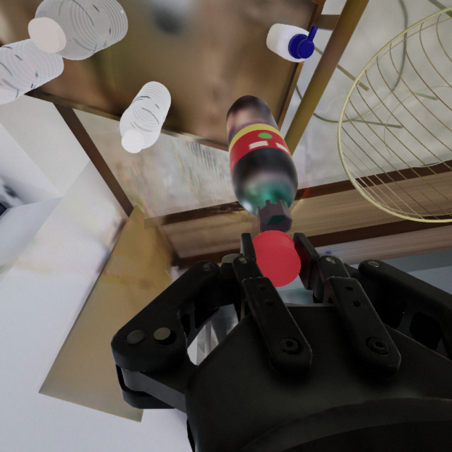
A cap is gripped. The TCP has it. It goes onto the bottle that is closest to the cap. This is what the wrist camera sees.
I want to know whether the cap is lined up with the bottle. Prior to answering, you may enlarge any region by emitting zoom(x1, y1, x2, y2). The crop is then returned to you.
zoom(200, 190, 300, 290)
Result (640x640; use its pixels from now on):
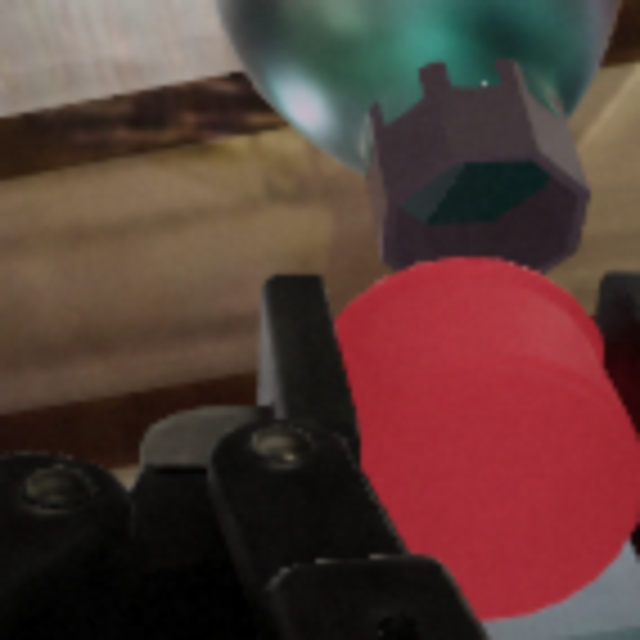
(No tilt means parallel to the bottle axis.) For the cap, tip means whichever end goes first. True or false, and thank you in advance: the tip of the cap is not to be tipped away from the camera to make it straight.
True
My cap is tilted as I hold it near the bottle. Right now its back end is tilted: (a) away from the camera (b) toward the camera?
b
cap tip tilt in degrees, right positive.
-4
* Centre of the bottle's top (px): x=483, y=228
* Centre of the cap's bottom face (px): x=457, y=393
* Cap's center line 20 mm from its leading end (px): x=491, y=494
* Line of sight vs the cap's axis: 31 degrees
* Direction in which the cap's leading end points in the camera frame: [0.01, -0.39, 0.92]
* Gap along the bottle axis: 25.6 mm
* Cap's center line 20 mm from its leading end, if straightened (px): x=492, y=548
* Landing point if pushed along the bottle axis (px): x=419, y=230
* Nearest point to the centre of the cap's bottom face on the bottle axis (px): x=527, y=391
